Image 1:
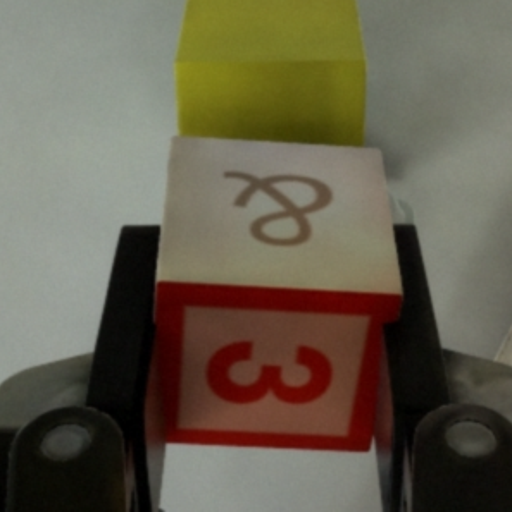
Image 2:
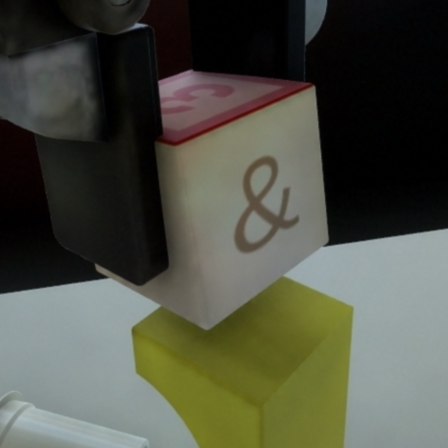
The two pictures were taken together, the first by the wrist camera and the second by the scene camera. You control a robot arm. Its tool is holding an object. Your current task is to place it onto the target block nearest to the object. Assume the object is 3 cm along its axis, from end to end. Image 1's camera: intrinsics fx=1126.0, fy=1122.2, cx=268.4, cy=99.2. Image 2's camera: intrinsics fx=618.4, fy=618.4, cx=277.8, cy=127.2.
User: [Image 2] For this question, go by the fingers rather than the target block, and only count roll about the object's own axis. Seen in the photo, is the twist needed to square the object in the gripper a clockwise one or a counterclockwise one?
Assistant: It's a counterclockwise twist.
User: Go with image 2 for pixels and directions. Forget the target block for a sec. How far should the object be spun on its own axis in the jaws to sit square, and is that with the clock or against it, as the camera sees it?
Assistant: 5.3 degrees against the clock
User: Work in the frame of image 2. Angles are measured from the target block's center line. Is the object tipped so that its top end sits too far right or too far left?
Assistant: left
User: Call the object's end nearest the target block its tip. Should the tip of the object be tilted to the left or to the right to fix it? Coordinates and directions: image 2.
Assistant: The tip should be tilted to the left.
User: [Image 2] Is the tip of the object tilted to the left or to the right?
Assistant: The tip is tilted to the right.
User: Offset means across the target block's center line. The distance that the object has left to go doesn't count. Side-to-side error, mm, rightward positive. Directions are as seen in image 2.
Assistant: -5.4 mm
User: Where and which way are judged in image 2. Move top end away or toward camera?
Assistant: toward
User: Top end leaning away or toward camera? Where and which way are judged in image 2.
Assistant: away
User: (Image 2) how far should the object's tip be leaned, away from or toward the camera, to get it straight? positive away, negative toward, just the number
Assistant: +4.2°
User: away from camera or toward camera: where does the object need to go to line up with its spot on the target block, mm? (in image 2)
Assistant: toward camera, 5.5 mm
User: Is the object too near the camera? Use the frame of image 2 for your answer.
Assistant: No
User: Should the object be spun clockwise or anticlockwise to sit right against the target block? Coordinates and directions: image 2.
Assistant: anticlockwise
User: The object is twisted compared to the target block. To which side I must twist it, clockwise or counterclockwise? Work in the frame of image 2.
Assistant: Counterclockwise
